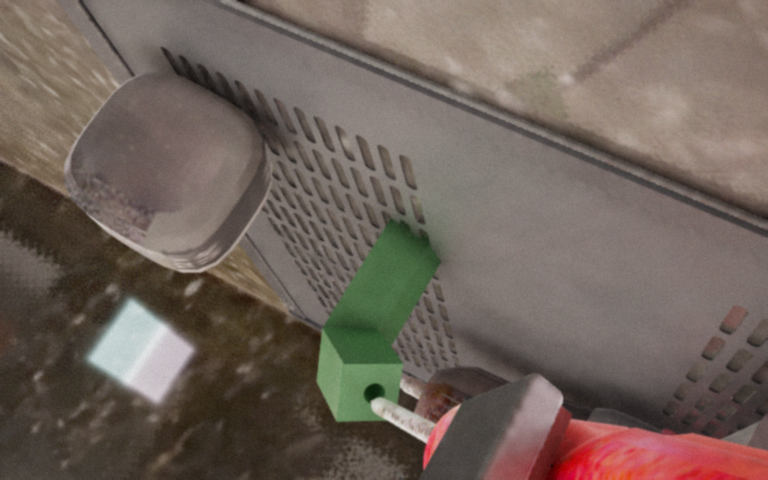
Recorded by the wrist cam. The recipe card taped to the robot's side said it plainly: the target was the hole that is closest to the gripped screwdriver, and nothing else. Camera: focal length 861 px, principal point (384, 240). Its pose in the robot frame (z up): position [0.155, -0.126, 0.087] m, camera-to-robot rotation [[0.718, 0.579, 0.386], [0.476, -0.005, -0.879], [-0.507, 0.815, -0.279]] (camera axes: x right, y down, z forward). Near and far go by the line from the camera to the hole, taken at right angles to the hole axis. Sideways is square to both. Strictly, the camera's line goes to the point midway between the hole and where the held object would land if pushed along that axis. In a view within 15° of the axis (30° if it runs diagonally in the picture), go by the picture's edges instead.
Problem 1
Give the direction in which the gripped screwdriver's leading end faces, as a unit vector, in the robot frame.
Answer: [0.24, -0.97, -0.10]
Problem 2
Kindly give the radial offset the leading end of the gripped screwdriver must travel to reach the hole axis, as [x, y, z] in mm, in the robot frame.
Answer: [-0.2, 0.6, -1.8]
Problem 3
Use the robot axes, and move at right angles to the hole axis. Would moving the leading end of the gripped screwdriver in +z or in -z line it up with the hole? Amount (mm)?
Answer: -z, 1.8 mm
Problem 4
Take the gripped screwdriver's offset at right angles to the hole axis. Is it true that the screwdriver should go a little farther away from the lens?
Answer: No
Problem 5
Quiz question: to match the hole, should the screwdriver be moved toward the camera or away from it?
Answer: Toward it
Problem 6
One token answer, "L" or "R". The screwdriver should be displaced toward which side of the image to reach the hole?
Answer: R
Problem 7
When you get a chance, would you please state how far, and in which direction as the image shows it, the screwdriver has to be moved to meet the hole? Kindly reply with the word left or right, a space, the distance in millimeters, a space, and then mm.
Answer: right 1.7 mm
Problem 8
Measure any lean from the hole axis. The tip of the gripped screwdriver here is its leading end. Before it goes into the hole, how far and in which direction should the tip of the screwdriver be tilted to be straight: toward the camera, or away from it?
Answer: 18° toward the camera
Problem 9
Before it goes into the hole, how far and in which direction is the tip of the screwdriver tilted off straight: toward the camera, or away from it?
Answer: 18° away from the camera
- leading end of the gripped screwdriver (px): (372, 401)
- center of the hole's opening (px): (374, 393)
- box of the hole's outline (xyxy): [363, 383, 385, 403]
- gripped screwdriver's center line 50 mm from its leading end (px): (420, 428)
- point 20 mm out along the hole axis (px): (394, 425)
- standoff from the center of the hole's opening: 2.0 mm
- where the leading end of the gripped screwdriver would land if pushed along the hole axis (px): (370, 398)
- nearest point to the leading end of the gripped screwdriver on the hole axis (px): (376, 396)
